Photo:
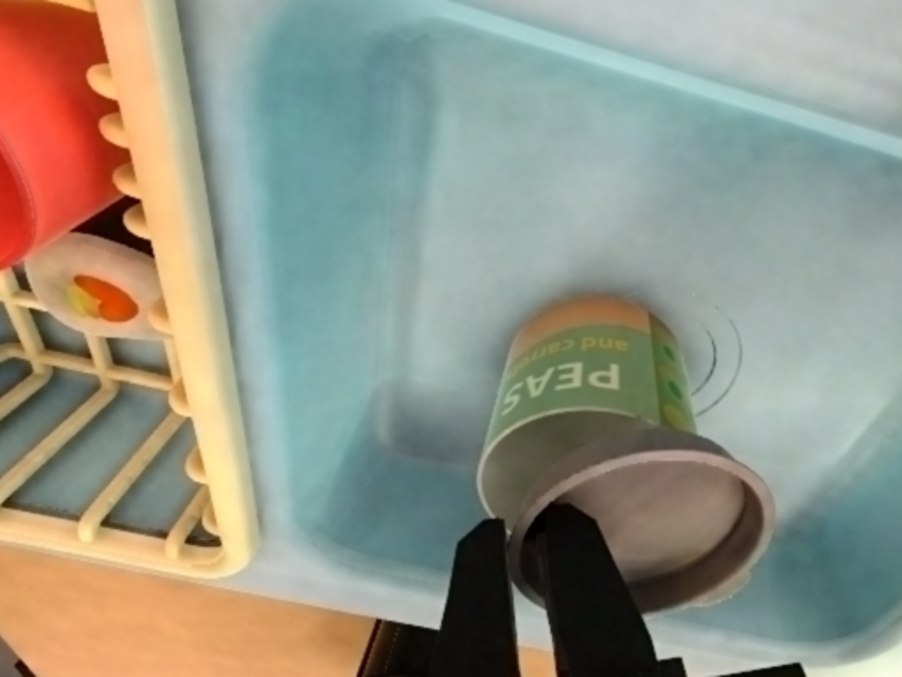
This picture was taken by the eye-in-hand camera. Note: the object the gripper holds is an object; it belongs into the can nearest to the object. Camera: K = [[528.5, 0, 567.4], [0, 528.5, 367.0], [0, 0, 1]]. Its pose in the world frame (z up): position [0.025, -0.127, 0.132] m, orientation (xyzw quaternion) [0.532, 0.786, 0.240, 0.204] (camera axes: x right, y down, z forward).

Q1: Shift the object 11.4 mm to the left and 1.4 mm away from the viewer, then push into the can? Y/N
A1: No. Swing the object's tail end 11.3° to the left, pivoting on its leading end. Then make that move, and push it straight in.
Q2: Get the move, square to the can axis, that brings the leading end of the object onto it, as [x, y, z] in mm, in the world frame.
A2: [5.9, -9.9, 0.0]
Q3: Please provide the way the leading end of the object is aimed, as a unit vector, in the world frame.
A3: [0.08, -0.18, -0.98]
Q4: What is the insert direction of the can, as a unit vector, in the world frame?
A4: [0.00, 0.00, -1.00]
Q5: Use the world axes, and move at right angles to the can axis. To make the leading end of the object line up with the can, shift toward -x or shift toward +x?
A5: +x
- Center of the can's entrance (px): (590, 493)
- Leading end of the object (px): (633, 514)
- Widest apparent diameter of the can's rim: 221 px
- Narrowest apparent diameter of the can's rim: 147 px
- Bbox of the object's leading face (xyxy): [518, 428, 744, 581]
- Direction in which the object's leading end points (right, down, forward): [-0.13, -0.58, 0.80]
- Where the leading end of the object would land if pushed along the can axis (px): (632, 490)
